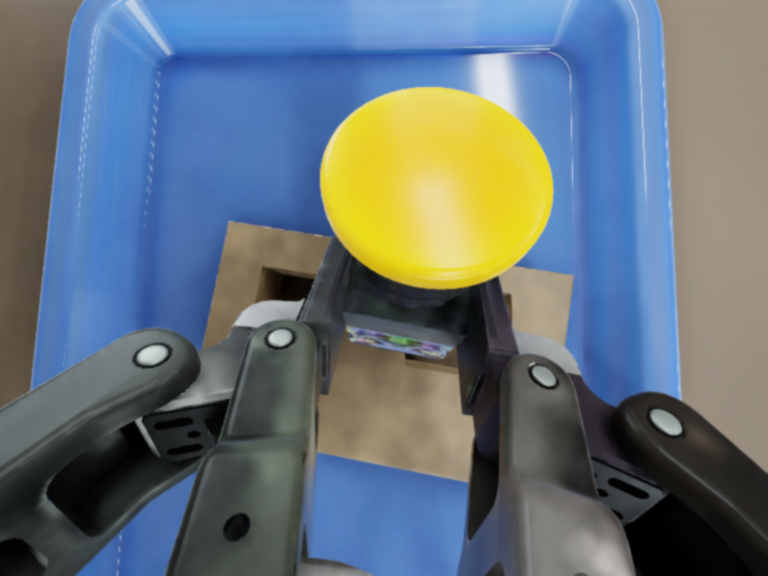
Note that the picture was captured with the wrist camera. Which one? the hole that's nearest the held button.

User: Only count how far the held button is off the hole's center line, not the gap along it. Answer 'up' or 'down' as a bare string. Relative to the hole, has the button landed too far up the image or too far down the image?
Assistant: up
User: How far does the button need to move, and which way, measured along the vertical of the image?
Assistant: 6.0 mm toward the bottom
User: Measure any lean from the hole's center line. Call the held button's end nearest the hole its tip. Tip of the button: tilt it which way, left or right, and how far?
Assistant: 4° to the right
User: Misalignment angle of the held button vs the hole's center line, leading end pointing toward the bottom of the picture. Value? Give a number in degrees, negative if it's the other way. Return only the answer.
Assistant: 16
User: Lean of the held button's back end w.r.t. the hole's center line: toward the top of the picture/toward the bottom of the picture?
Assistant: up
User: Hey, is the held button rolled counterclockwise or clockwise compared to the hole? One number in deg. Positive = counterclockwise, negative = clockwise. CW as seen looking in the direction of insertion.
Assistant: -1
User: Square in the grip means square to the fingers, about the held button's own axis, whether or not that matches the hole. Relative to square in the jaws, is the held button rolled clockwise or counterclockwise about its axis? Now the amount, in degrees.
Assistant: clockwise, 3 degrees
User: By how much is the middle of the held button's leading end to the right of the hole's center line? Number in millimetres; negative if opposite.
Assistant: -21.4
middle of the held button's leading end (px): (402, 313)
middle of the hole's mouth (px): (458, 329)
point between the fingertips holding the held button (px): (408, 272)
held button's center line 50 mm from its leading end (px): (418, 248)
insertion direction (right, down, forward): [0.05, 0.09, 0.99]
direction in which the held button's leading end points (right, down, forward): [-0.03, 0.36, 0.93]
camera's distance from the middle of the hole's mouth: 14.3 cm
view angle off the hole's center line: 9 degrees
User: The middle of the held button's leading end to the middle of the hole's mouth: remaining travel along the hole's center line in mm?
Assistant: Unclear when looking along the axis: about 4 to 20 mm. A side view would settle it.
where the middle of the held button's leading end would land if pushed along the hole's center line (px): (402, 314)
